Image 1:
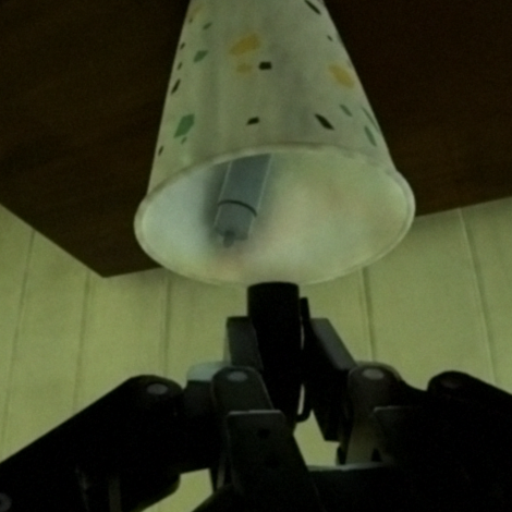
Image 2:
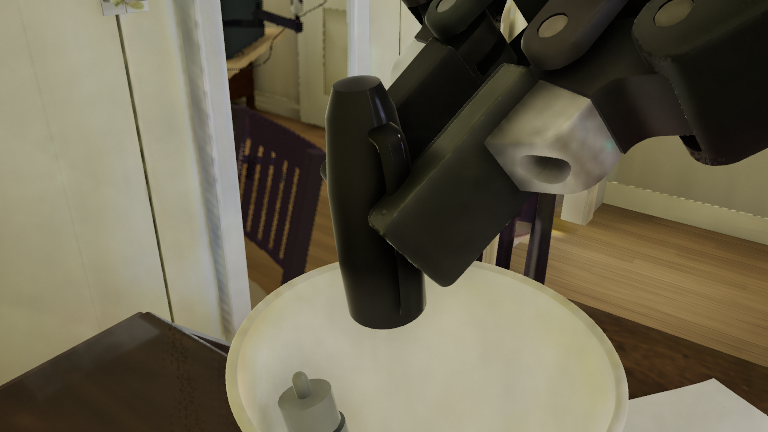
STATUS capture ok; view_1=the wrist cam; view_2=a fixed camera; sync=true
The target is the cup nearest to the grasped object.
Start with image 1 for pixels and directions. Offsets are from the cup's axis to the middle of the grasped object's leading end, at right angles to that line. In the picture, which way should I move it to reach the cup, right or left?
right

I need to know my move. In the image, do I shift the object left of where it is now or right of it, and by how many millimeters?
Right of it, 1.3 mm

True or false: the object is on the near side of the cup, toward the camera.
False

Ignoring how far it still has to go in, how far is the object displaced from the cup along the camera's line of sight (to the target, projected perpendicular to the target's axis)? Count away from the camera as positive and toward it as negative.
+9.4 mm

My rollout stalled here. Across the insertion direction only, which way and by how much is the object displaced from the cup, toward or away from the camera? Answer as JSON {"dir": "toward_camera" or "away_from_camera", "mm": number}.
{"dir": "away_from_camera", "mm": 9.4}

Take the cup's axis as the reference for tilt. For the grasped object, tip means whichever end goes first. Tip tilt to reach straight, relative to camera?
8° away from the camera.

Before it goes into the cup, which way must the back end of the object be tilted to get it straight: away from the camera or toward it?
The back end must be tilted 8° toward the camera.
